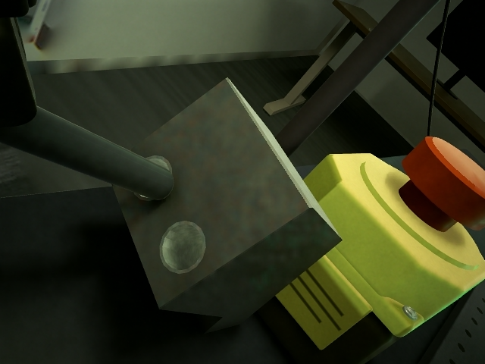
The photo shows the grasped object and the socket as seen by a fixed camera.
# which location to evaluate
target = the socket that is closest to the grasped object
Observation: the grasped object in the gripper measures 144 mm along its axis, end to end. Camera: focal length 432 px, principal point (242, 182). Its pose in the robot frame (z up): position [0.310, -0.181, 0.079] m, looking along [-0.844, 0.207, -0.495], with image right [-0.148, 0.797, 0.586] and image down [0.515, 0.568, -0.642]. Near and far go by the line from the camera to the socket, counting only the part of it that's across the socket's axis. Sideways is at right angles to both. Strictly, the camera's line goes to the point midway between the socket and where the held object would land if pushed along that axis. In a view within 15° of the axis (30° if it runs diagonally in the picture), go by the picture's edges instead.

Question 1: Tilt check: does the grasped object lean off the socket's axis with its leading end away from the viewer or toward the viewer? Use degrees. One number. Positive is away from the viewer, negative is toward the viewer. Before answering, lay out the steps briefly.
Leading end at (163, 185)
30 mm back along its center line: (94, 155)
If it were straight, that would be at (102, 150)
The difference has a component of 4.4 px away from the viewer
At about 2.6 px/mm, that's 4.4 / 2.6 = 1.7 mm
Its back end leans asin(1.7 / 30) = 3° that way, so its leading end points toward the viewer
Answer: -3
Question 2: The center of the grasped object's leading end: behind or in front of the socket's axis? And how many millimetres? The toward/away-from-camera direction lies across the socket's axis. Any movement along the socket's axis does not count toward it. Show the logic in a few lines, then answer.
Leading end at (163, 185), socket at (151, 177)
Gap along the axis ≈ 0.7 mm
Pushed straight in, it lands at (164, 185)
Its miss has a component of 15.2 px toward the viewer
Scale that way ≈ 2.33 px/mm
Offset = 15.2 / 2.33 = 6.5 mm
Answer: 6.5 mm in front
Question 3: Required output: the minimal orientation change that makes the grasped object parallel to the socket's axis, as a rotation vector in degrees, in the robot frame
[-4, -4, 1]
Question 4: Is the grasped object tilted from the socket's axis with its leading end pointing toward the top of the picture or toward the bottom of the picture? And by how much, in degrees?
5° up
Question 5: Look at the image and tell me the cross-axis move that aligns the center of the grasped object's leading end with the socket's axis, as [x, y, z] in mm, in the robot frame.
[-3.4, -4.8, -2.7]
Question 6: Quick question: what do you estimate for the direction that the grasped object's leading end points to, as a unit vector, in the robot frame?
[-0.64, 0.70, -0.31]
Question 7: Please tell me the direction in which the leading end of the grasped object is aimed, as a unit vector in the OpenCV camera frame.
[0.47, 0.27, 0.84]
